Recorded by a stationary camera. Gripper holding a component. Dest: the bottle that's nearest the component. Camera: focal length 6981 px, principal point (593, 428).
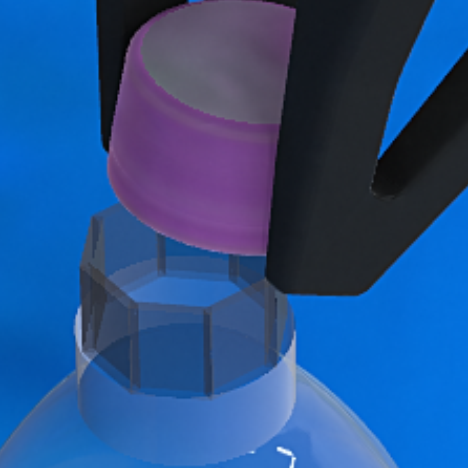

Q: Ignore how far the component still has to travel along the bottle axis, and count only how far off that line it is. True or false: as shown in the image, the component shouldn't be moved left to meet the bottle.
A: False

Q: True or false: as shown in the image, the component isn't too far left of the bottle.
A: True

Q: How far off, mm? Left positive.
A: -6 mm

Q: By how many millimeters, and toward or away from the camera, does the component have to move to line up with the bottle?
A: 4 mm toward the camera.

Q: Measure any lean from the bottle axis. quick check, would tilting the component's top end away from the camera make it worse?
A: yes

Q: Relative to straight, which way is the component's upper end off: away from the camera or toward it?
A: Its upper end is off away from the camera.

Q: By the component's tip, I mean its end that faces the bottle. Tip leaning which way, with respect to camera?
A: Toward the camera.

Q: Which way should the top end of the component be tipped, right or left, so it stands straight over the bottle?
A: It should be tipped left.

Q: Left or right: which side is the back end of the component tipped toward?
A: Right

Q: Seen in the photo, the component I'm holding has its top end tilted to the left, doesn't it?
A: No
